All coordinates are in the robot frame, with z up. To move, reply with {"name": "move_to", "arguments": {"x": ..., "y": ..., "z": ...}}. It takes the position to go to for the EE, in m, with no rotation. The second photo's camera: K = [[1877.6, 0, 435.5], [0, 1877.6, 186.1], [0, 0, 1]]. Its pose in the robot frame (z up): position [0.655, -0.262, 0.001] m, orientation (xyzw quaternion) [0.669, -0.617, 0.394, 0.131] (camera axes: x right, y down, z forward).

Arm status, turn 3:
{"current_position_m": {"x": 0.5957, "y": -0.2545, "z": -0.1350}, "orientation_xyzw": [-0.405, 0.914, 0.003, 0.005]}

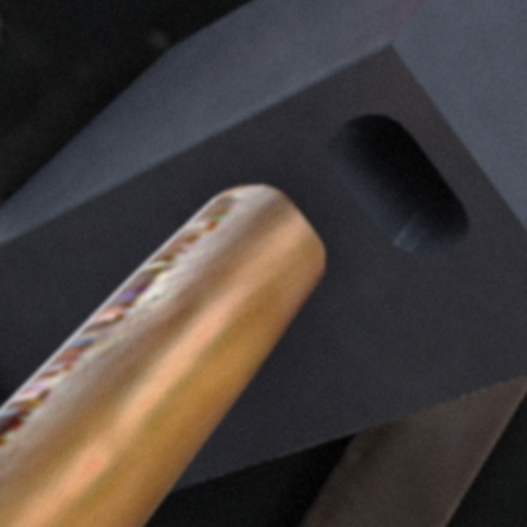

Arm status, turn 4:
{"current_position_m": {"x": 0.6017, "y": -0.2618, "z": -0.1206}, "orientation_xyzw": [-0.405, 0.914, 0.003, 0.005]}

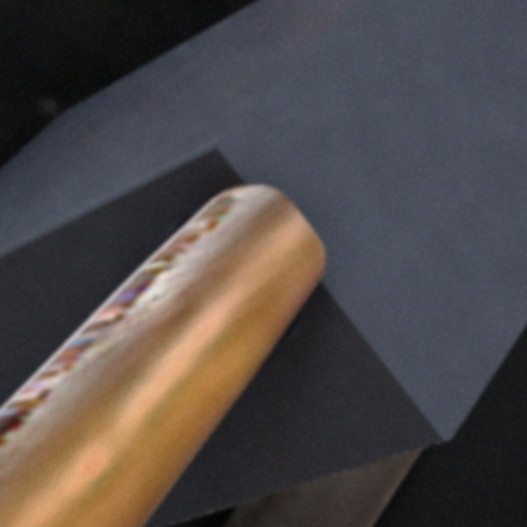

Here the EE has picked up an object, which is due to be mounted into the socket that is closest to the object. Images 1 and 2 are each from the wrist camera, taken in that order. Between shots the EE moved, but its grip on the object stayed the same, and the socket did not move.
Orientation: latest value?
[-0.405, 0.914, 0.003, 0.005]
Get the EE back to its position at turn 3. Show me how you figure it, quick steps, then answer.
Now at {"x": 0.6017, "y": -0.2618, "z": -0.1206}
Move by {"x": -0.0060, "y": 0.0073, "z": -0.0144}
x: 0.6017 - 0.0060 = 0.5957
y: -0.2618 + 0.0073 = -0.2545
z: -0.1206 - 0.0144 = -0.1350
=> {"name": "move_to", "arguments": {"x": 0.5957, "y": -0.2545, "z": -0.1350}}
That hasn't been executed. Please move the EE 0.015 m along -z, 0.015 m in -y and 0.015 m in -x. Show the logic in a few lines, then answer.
Now at {"x": 0.6017, "y": -0.2618, "z": -0.1206}
Move by {"x": -0.0150, "y": -0.0150, "z": -0.0150}
x: 0.6017 - 0.0150 = 0.5867
y: -0.2618 - 0.0150 = -0.2768
z: -0.1206 - 0.0150 = -0.1356
=> {"name": "move_to", "arguments": {"x": 0.5867, "y": -0.2768, "z": -0.1356}}
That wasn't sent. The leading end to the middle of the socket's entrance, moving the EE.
{"name": "move_to", "arguments": {"x": 0.5999, "y": -0.2641, "z": -0.1298}}
